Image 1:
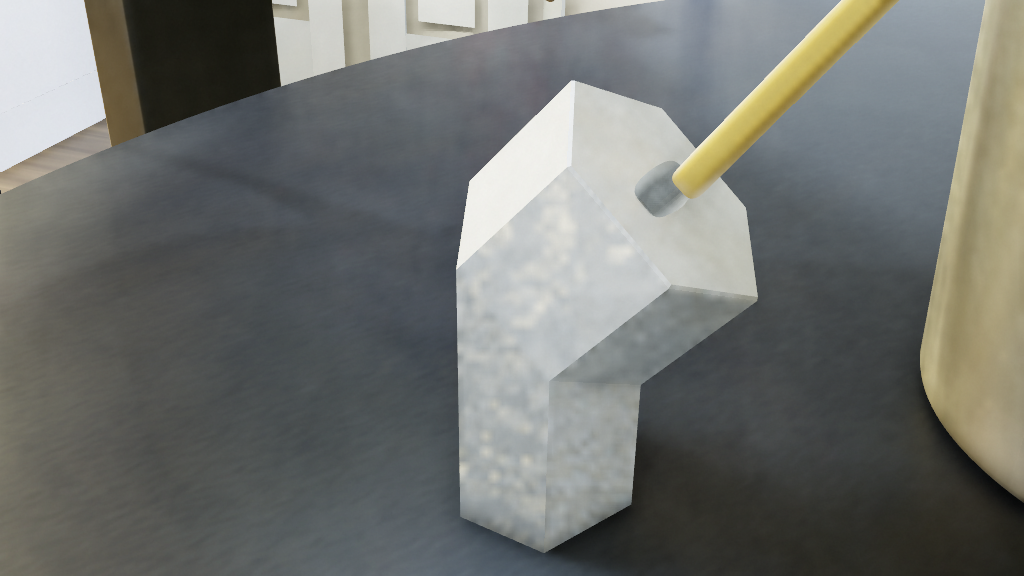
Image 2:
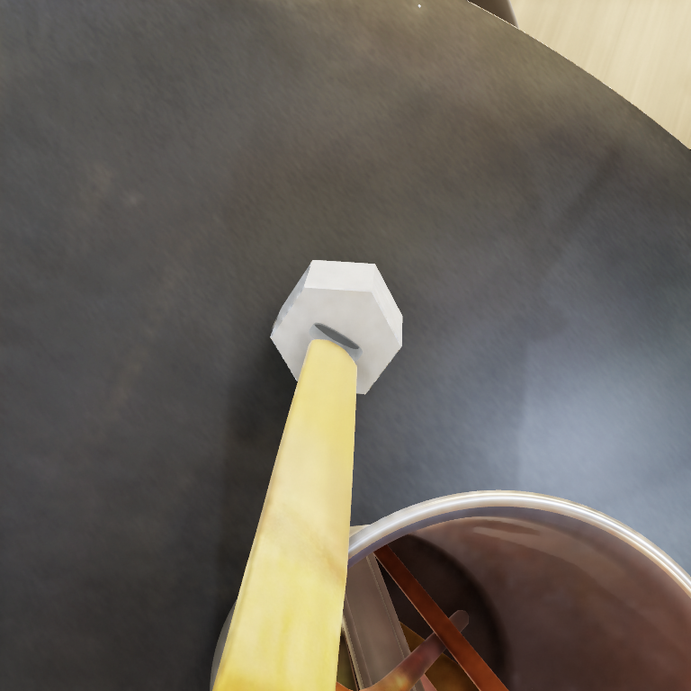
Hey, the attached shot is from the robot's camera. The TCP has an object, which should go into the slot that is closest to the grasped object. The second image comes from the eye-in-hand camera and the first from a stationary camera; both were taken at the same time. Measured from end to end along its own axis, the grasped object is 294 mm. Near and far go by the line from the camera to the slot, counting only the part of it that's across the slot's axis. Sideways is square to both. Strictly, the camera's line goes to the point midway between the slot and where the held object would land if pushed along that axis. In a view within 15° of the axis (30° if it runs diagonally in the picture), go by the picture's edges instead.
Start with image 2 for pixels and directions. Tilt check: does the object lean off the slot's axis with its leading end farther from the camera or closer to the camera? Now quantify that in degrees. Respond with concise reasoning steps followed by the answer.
Leading end at (333, 351)
50 mm back along its center line: (321, 411)
If it were straight, that would be at (320, 419)
The difference has a component of 7.9 px closer to the camera
At about 2.75 px/mm, that's 7.9 / 2.75 = 2.9 mm
Its tail end leans asin(2.9 / 50) = 3° that way, so its leading end points farther from the camera
=> farther, 3 degrees
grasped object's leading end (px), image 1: (690, 180)
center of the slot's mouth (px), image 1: (666, 188)
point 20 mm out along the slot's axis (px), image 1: (752, 115)
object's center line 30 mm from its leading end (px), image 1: (819, 59)
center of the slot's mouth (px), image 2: (335, 342)
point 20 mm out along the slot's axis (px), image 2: (331, 366)
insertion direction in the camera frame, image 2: [0.07, -0.42, 0.90]
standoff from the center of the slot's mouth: 4.2 mm
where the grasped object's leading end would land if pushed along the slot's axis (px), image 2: (334, 346)
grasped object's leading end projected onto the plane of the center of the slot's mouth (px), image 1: (673, 195)
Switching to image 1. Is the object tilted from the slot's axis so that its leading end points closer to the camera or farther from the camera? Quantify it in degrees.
farther, 1 degree
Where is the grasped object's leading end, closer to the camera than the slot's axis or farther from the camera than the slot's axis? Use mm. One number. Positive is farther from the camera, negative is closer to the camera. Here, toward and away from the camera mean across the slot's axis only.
0.6
